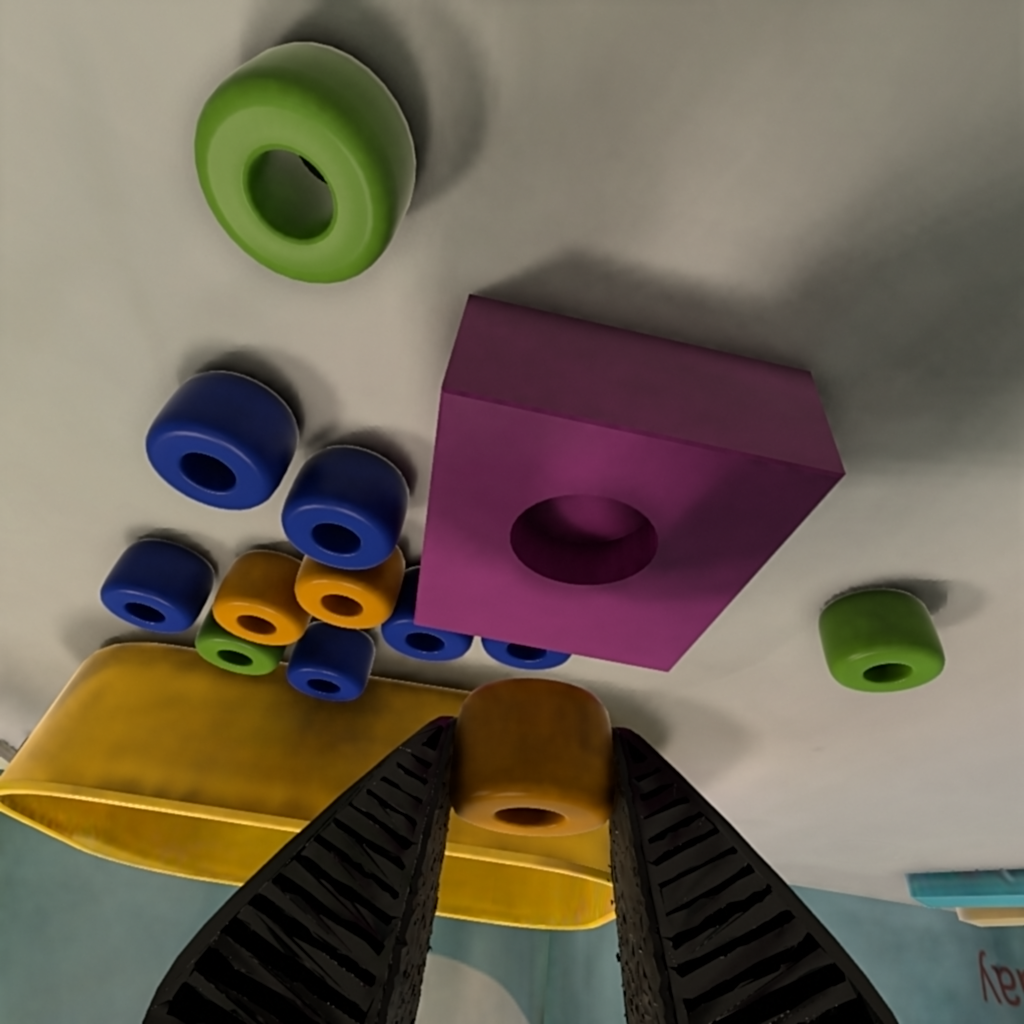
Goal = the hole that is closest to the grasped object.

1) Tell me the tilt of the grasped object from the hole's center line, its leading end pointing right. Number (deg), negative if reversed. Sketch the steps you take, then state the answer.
Leading end at [534, 706]
10 mm back along its center line: [532, 761]
If it were straight, that would be at [529, 761]
The difference has a component of 2.8 px right
At about 5.74 px/mm, that's 2.8 / 5.74 = 0.5 mm
Its tail end leans asin(0.5 / 10) = 3° that way, so its leading end points left
Answer: -3
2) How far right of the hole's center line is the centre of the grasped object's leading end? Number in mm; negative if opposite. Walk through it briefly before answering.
Leading end at [534, 706], hole at [582, 543]
Gap along the axis ≈ 28.2 mm
Pushed straight in, it lands at [545, 580]
Its miss has a component of 34.4 px left
Scale that way ≈ 4.87 px/mm
Offset = 34.4 / 4.87 = 7.1 mm
Answer: -7.1
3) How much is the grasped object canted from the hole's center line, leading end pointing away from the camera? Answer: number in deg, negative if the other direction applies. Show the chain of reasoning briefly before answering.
If it were straight, the grasped object would be seen about 67° from end-on
It's seen about 67° from end-on
Its tail end leans 67 - 67 = 0°
Answer: 0
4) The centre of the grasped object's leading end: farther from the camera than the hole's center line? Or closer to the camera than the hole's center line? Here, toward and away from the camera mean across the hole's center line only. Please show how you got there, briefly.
Leading end at [534, 706], hole at [582, 543]
Gap along the axis ≈ 28.2 mm
Pushed straight in, it lands at [545, 580]
Its miss has a component of 38.8 px farther from the camera
Scale that way ≈ 2.85 px/mm
Offset = 38.8 / 2.85 = 13.6 mm
Answer: farther
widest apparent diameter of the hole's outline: 148 px
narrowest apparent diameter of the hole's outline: 90 px
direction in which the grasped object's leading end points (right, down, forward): [0.06, -0.75, 0.65]
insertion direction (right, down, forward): [0.11, -0.76, 0.65]
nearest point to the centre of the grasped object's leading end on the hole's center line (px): [576, 677]
